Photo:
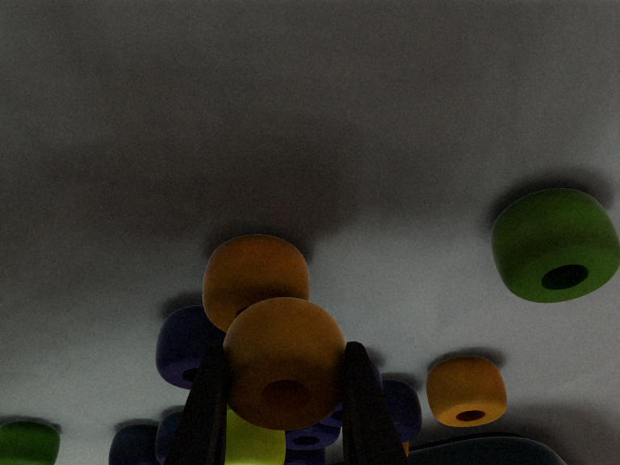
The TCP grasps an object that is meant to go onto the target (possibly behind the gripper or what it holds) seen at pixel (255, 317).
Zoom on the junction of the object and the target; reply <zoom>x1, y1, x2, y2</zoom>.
<zoom>120, 175, 410, 465</zoom>
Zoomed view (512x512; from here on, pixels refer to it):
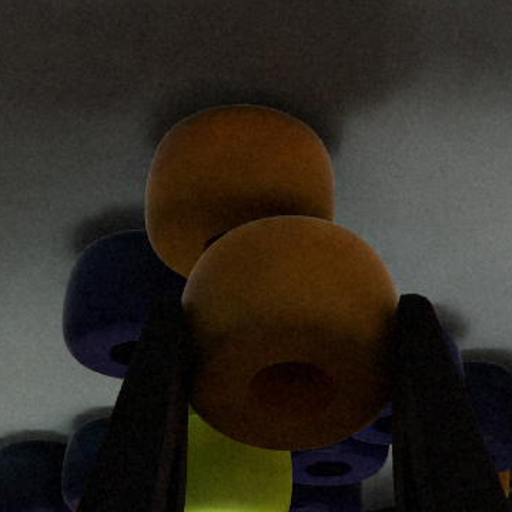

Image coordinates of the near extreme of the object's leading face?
(293, 208)

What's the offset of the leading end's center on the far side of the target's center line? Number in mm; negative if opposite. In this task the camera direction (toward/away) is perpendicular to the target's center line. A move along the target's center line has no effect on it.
-7.2

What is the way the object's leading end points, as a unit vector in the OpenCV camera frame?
[-0.05, -0.56, 0.82]

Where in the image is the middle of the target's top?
(239, 251)

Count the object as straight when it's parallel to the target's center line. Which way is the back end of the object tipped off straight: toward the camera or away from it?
The back end is tipped toward the camera.

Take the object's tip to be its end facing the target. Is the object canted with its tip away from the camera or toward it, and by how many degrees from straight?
Tip away from the camera, 17°

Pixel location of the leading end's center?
(289, 280)

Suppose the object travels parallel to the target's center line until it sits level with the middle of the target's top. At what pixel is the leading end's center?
(290, 226)

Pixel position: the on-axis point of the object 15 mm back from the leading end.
(290, 368)
